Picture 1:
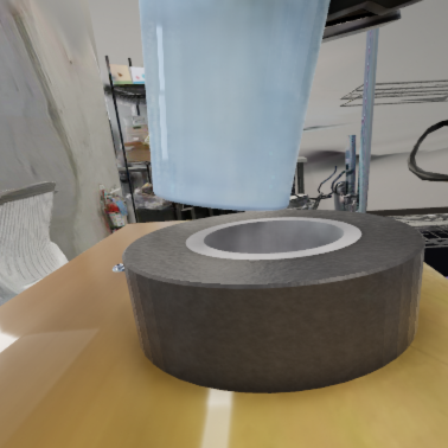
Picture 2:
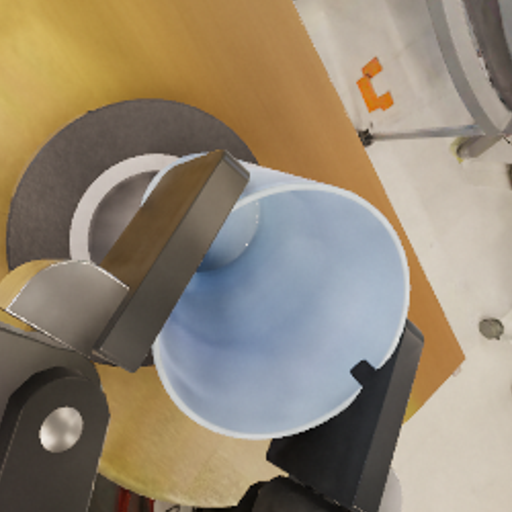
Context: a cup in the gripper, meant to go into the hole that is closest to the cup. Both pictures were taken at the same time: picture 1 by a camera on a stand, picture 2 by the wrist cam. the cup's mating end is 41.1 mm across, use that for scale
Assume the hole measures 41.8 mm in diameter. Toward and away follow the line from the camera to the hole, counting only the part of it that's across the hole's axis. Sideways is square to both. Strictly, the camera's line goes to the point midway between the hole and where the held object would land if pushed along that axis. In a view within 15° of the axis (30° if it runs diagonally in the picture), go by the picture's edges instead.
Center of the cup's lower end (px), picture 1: (223, 200)
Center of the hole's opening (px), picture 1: (273, 234)
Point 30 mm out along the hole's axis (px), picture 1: (267, 126)
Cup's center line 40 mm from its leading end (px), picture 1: (232, 42)
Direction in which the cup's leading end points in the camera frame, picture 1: [-0.11, 0.94, 0.31]
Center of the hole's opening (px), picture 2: (155, 236)
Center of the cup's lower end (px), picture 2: (201, 214)
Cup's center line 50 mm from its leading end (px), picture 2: (260, 281)
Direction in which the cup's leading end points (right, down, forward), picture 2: [-0.29, -0.22, 0.93]
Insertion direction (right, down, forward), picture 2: [-0.40, -0.10, 0.91]
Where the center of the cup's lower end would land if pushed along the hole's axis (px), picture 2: (190, 209)
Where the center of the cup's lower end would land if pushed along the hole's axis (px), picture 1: (226, 237)
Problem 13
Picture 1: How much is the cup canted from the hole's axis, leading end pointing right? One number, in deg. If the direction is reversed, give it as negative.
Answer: -9
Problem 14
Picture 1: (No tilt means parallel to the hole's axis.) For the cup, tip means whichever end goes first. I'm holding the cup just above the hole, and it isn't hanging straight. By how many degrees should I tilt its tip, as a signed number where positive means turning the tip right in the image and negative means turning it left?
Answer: 9°
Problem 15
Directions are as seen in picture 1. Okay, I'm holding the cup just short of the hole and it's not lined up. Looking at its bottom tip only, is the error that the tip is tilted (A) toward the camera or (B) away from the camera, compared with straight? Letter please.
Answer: A
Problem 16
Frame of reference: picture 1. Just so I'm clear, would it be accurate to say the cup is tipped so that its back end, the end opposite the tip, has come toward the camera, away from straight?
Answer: No
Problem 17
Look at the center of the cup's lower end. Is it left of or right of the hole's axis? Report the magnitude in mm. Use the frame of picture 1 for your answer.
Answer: Left, 14.1 mm
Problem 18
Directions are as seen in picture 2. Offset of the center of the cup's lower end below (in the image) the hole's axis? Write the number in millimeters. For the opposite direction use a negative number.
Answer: -13.0
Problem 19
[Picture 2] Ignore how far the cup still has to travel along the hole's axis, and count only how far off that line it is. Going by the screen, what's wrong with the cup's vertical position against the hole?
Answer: It's high
